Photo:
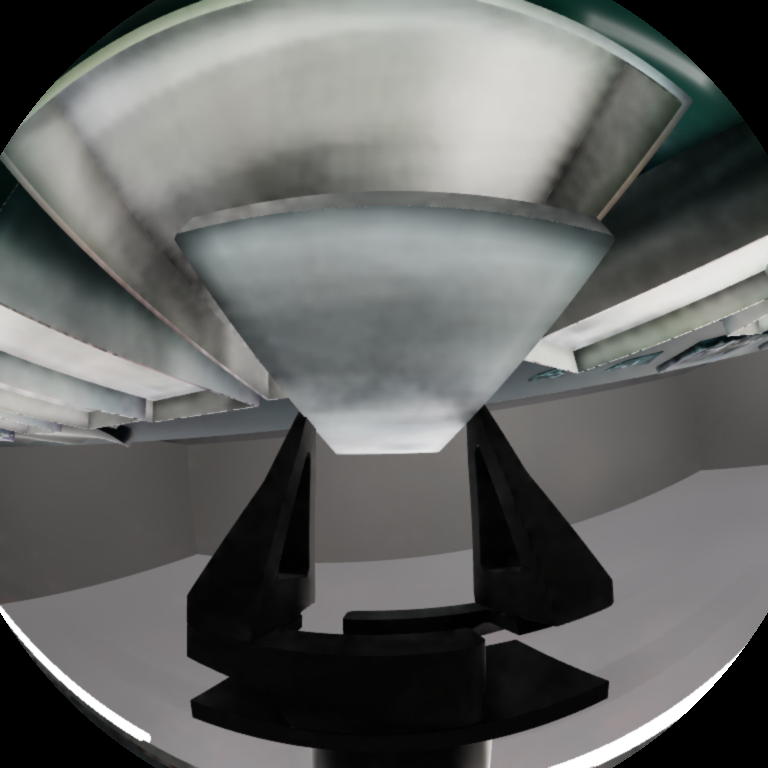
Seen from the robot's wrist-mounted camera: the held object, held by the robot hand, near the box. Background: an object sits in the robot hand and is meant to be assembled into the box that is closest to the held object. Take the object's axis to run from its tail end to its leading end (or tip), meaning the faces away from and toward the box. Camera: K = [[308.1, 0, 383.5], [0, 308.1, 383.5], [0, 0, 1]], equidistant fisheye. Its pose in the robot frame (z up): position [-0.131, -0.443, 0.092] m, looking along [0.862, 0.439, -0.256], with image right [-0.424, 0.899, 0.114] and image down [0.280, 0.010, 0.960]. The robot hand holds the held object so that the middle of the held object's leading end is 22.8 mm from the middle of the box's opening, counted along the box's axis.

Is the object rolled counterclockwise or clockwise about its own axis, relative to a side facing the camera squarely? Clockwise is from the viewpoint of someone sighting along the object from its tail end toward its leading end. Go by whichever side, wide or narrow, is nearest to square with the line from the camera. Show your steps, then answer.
Across its leading end, its midline runs from (305, 403) to (476, 399)
Square to the camera, that would run from (306, 404) to (476, 398)
So it's rolled about 2° clockwise
Answer: clockwise

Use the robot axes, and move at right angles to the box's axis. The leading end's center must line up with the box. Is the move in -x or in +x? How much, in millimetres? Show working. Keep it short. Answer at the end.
Move right ≈ -9.2 mm, along [-0.43, 0.90, 0.00]
Move away from the camera ≈ -16.4 mm, along [0.90, 0.43, 0.00]
x: -9.2 × -0.43 + -16.4 × 0.9 = -10.8 mm
Answer: 10.8 mm -x

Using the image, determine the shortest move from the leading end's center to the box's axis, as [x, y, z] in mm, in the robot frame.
[-10.9, -15.4, 0.0]

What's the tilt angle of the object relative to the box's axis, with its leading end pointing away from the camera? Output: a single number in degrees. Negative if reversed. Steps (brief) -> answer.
If it were straight, the object would be seen about 79° from end-on
It's seen about 71° from end-on
Its tail end leans 79 - 71 = 8° toward the camera, so its leading end points away from the camera
Answer: 8

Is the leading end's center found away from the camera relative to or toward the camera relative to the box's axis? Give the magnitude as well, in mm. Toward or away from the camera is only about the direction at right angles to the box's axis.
16.4 mm away

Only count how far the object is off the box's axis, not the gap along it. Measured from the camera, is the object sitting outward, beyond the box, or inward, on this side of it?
Outward

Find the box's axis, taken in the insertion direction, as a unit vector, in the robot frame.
[0.00, 0.00, -1.00]

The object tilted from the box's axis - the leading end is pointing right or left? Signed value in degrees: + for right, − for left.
5

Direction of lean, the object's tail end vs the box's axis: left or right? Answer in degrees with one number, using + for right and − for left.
-5

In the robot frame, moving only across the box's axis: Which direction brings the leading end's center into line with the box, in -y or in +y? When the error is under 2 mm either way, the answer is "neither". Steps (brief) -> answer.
Move right ≈ -9.2 mm, along [-0.43, 0.90, 0.00]
Move away from the camera ≈ -16.4 mm, along [0.90, 0.43, 0.00]
y: -9.2 × 0.9 + -16.4 × 0.43 = -15.3 mm
Answer: -y

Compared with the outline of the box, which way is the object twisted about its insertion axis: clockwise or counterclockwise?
It's twisted counterclockwise.

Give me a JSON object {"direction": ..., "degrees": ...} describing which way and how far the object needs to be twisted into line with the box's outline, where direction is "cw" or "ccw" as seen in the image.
{"direction": "cw", "degrees": 3}

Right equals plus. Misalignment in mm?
9.2 mm

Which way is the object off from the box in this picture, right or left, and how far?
Right, 9.2 mm
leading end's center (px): (391, 401)
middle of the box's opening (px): (354, 324)
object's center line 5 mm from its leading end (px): (391, 415)
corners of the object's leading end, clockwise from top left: (185, 217), (601, 216), (439, 444), (338, 446)
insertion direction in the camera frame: [-0.11, -0.96, 0.26]
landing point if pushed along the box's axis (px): (383, 340)
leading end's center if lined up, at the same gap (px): (361, 394)
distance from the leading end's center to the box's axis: 18.8 mm
